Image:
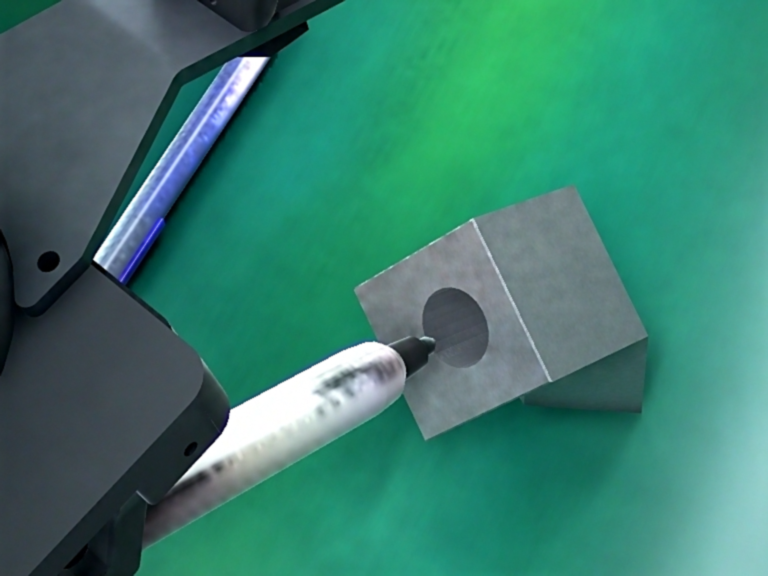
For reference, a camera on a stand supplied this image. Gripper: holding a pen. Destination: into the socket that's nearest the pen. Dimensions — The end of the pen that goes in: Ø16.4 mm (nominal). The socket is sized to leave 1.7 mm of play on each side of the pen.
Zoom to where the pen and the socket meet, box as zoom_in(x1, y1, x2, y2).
zoom_in(230, 220, 510, 500)
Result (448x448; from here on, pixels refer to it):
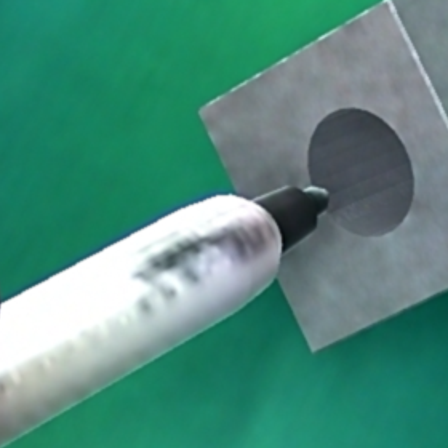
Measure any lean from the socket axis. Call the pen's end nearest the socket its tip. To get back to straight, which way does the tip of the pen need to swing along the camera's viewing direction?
Away from the camera
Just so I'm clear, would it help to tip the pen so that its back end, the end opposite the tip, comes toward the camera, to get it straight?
Yes
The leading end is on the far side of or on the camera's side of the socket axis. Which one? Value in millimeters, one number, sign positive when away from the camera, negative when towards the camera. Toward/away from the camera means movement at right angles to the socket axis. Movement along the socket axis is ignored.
+2.3
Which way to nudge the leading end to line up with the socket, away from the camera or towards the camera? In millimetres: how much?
towards, 2.3 mm
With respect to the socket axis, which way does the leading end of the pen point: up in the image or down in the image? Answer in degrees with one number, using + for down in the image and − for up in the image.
-5
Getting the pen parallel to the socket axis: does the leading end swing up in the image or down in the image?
down
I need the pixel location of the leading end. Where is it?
(325, 195)
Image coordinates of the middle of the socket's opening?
(360, 172)
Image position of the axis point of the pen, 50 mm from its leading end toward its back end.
(88, 326)
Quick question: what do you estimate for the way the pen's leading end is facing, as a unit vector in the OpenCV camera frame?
[0.66, -0.33, 0.68]
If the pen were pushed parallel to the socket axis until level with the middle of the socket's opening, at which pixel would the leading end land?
(352, 184)
